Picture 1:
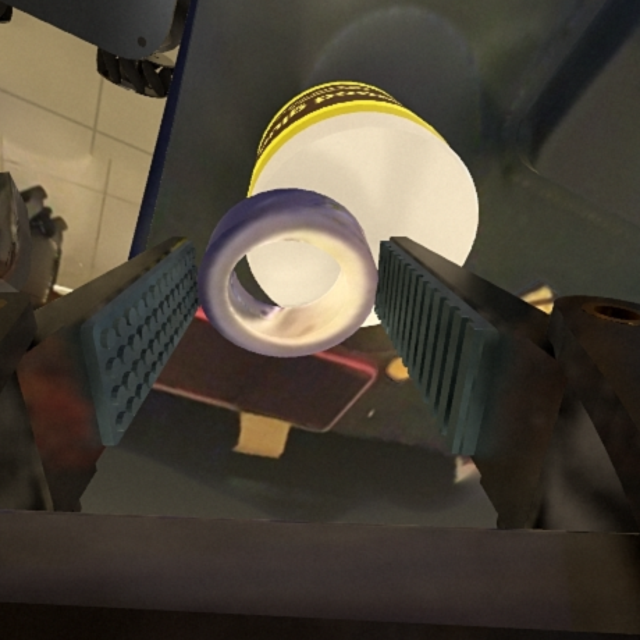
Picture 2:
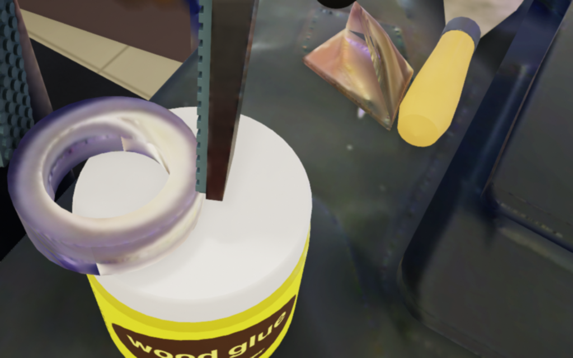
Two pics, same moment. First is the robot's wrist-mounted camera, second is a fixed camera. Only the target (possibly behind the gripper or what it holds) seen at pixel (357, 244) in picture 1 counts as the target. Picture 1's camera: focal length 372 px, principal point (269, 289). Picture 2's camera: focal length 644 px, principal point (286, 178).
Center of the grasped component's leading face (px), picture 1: (287, 265)
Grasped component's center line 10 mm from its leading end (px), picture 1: (287, 281)
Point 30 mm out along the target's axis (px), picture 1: (374, 300)
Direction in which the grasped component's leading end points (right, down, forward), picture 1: [0.03, -0.58, 0.82]
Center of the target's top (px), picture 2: (194, 193)
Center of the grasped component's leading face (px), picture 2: (115, 197)
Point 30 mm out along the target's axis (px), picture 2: (190, 133)
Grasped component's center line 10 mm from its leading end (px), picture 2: (111, 179)
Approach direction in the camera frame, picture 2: [-0.08, 0.57, 0.82]
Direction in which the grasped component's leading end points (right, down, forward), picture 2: [-0.09, 0.58, 0.81]
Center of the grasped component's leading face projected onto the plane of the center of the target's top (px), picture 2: (116, 201)
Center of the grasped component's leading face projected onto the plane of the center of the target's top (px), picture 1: (287, 261)

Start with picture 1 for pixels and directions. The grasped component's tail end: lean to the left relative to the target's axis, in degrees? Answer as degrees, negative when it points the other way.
-1

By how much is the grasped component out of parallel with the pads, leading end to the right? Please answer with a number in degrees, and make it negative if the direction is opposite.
-1

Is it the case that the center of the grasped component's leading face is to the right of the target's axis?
No

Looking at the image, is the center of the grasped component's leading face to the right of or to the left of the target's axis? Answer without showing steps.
Left

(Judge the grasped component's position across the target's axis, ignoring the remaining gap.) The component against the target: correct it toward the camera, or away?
toward the camera

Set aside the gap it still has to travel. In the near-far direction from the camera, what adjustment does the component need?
Move it nearer the camera.
